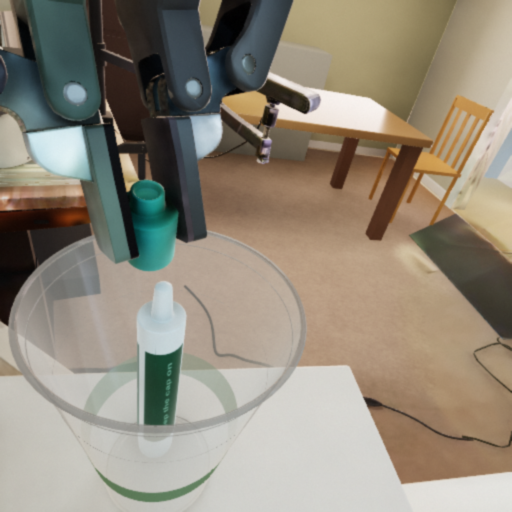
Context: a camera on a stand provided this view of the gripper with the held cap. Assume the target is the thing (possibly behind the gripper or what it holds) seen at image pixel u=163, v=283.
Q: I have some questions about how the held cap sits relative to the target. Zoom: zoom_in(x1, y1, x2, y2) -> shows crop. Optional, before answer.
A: zoom_in(80, 150, 240, 310)
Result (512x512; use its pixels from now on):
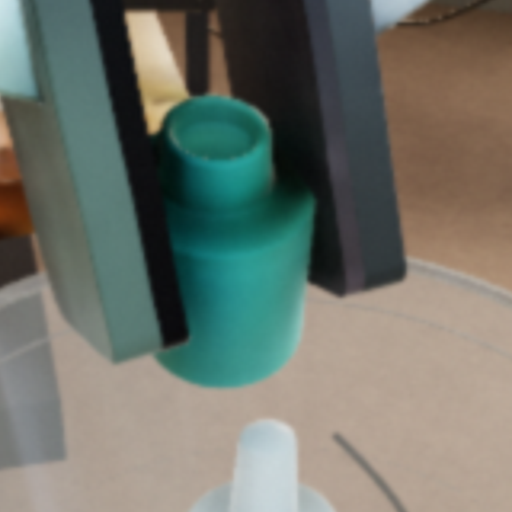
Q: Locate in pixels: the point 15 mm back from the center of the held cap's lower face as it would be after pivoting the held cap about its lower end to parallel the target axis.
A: (225, 207)
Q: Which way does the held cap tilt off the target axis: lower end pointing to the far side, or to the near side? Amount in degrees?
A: Far side, 13 deg
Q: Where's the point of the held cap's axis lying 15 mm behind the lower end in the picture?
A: (219, 226)
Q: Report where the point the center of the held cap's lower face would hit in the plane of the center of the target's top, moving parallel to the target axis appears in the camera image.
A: (220, 383)
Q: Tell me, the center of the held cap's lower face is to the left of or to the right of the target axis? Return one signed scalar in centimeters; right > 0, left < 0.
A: -0.5
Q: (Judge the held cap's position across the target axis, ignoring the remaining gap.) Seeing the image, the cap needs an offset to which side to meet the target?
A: The right
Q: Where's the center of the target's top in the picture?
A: (268, 427)
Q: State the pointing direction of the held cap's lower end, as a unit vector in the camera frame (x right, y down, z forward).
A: [-0.19, 0.65, 0.73]
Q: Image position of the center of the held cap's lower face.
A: (222, 326)
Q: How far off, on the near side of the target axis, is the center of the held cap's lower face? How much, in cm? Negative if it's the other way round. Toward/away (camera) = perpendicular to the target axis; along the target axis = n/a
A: -0.7
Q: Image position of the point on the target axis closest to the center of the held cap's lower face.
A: (271, 370)
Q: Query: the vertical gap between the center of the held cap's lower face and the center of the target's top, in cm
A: 0.8 cm
